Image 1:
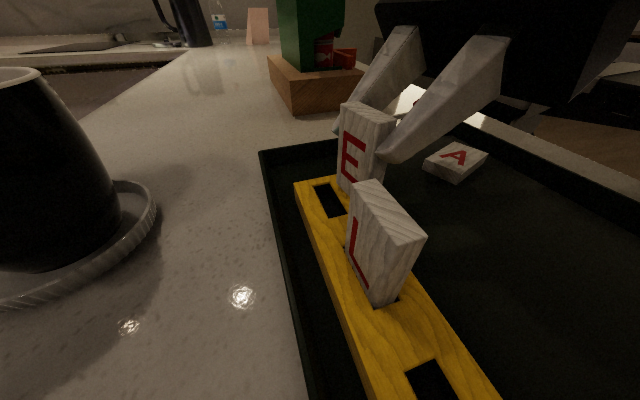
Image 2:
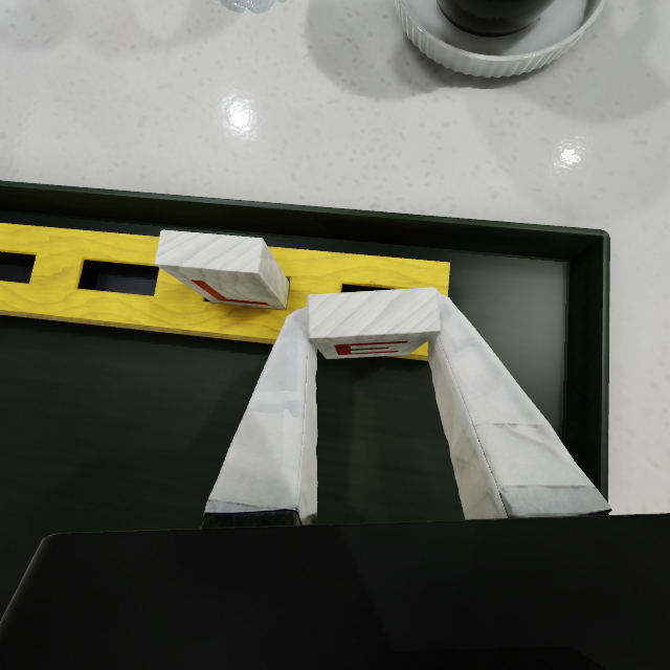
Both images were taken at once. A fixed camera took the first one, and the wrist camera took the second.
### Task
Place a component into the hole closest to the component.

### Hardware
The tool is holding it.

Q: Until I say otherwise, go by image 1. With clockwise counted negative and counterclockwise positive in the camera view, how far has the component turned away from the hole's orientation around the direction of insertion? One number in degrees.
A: +9°
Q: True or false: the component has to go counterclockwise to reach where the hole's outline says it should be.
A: False.
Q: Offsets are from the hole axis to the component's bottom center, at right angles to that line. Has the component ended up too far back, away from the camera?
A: Yes
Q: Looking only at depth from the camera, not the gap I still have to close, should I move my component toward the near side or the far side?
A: Toward the near side.
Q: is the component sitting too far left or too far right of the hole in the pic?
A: too far right
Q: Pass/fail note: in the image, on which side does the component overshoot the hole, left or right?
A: Right
